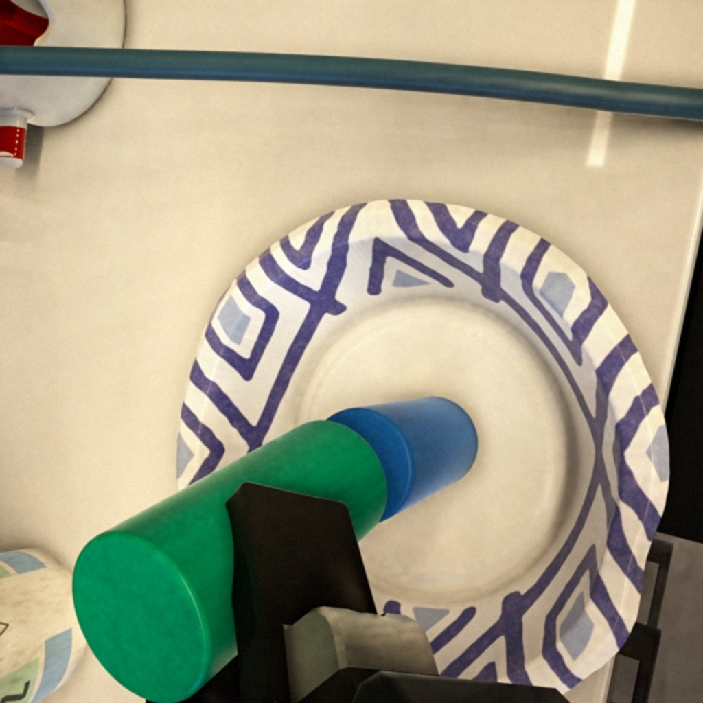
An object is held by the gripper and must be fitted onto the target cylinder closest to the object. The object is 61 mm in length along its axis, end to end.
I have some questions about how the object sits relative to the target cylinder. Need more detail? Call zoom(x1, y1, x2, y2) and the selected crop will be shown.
zoom(70, 273, 500, 703)
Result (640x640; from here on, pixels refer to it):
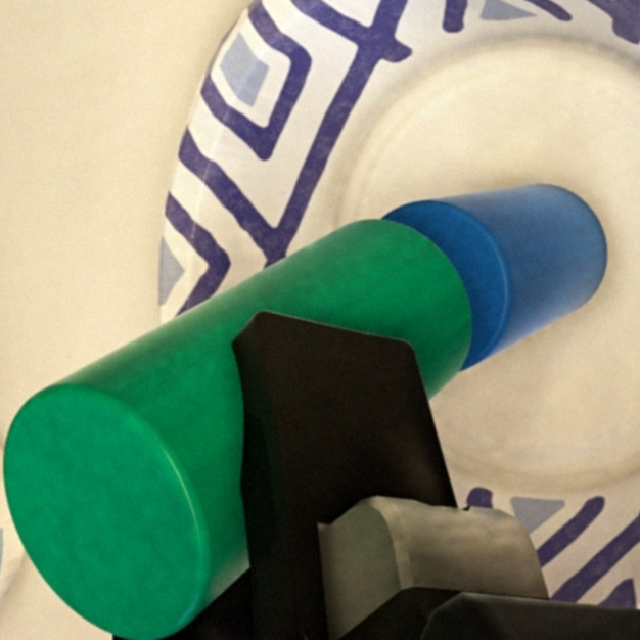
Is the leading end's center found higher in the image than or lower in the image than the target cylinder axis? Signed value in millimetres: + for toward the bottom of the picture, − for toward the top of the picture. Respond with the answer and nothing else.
+1.0
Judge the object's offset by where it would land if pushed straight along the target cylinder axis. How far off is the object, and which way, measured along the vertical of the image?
1.0 mm toward the bottom
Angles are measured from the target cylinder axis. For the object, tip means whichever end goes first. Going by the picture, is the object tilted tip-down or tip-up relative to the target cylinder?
tip-up
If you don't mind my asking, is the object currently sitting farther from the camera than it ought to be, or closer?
closer
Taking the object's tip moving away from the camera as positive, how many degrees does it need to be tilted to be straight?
8°
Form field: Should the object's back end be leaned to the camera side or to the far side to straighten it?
The back end should be leaned 8° to the camera side.
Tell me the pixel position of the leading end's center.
(390, 306)
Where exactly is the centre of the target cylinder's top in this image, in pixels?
(427, 288)
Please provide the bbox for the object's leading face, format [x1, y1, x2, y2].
[312, 216, 474, 394]
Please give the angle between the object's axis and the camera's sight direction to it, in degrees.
37°
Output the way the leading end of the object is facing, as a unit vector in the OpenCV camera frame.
[0.47, -0.20, 0.86]
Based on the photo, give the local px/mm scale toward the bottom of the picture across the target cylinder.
6.1
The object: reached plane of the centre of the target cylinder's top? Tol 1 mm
no
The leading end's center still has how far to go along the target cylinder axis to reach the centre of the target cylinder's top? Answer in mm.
17.7 mm
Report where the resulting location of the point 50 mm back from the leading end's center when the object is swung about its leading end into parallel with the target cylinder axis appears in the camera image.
(182, 374)
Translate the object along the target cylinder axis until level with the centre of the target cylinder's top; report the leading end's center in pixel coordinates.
(438, 291)
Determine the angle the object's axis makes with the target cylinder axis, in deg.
13°
